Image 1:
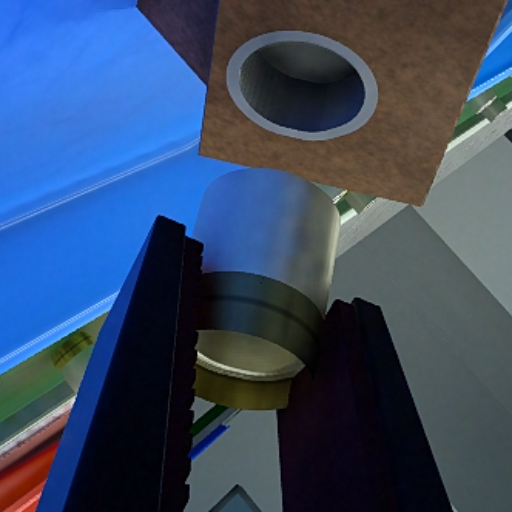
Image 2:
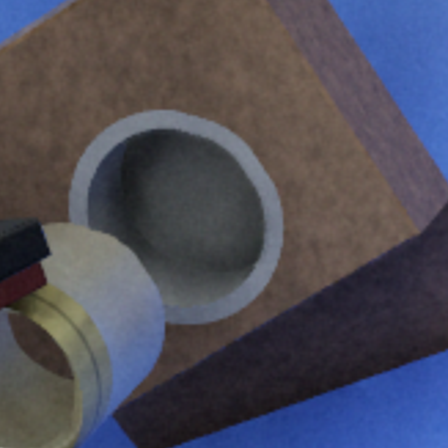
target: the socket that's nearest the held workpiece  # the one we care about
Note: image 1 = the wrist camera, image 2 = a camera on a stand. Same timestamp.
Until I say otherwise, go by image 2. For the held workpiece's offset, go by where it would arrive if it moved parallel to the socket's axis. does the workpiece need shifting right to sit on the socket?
yes
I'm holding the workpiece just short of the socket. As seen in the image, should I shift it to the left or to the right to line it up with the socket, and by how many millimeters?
To the right, 2.4 mm
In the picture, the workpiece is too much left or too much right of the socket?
Too much left
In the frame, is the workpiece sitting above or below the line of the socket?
Below
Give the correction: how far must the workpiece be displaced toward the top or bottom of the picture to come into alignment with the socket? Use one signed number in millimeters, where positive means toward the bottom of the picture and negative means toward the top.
-1.9 mm
